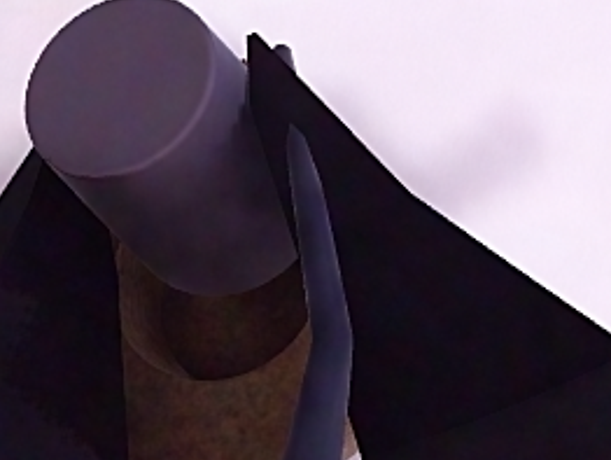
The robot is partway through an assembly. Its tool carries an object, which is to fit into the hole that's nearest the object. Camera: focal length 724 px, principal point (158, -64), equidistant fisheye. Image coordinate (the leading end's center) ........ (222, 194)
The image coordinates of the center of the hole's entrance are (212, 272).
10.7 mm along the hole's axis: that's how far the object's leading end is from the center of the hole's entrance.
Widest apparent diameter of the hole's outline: 221 px
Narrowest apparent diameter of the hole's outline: 198 px
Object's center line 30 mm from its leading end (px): (132, 100)
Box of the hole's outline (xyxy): [110, 171, 322, 380]
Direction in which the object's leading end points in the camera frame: [0.38, 0.61, 0.69]
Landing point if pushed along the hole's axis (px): (244, 218)
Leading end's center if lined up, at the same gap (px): (186, 252)

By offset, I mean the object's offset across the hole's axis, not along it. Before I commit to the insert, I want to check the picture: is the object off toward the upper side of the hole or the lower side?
It's off toward the upper side in the picture.

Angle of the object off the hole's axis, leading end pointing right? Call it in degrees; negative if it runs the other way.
0.0

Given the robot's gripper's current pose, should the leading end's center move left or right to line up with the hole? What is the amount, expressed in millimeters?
Left, 5 mm

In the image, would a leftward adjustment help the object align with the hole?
Yes

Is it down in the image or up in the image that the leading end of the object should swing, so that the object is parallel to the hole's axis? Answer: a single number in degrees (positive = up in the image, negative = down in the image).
-1.5

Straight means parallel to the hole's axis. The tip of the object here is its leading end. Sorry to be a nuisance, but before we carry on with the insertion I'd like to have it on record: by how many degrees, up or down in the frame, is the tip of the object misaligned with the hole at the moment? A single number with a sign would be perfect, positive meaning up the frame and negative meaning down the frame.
+1.5°
